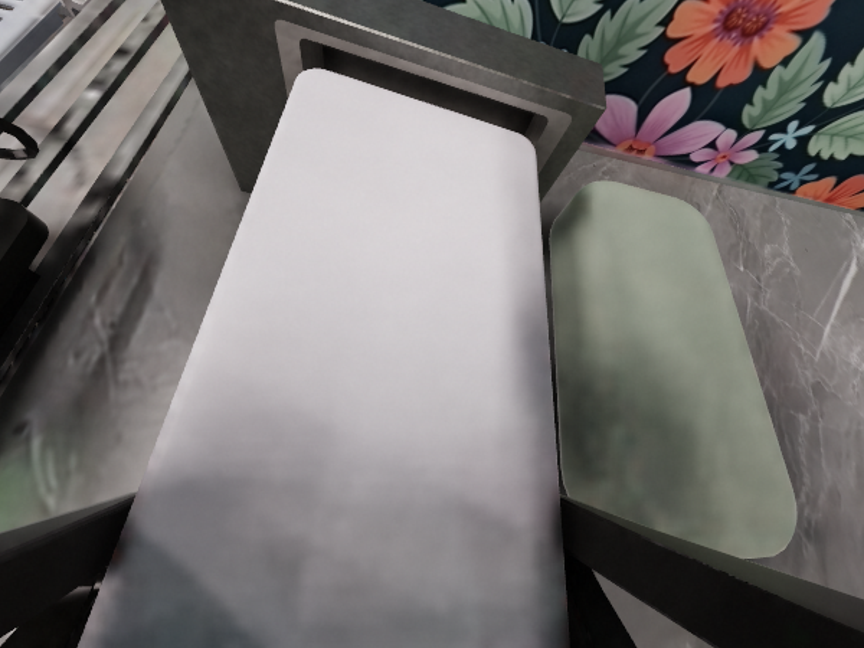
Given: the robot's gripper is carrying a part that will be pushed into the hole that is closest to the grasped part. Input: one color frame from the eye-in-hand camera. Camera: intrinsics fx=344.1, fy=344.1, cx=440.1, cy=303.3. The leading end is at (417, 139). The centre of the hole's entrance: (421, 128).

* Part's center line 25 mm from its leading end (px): (410, 191)
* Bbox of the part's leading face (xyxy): [313, 62, 528, 193]
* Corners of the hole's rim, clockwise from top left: (298, 36), (550, 118), (508, 194), (312, 137)
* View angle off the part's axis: 40.3 deg
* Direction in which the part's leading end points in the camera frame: [0.07, -0.91, 0.42]
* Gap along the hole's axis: 6.5 mm
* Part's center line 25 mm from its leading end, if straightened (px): (404, 189)
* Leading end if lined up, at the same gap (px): (418, 140)

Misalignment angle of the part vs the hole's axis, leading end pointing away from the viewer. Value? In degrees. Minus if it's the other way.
-0.6

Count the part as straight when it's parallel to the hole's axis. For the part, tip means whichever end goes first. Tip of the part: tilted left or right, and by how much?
Left by 5.2°

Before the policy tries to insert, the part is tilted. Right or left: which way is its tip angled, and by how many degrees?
Left, 5.2 degrees

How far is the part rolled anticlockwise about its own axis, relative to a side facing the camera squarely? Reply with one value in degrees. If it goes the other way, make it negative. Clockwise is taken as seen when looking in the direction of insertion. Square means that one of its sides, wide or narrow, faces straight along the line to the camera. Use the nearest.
-7.0

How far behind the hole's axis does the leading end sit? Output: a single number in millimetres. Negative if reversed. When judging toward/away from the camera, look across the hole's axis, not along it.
-0.1

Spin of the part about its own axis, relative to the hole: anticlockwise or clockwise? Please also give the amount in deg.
Clockwise, 4.4 deg
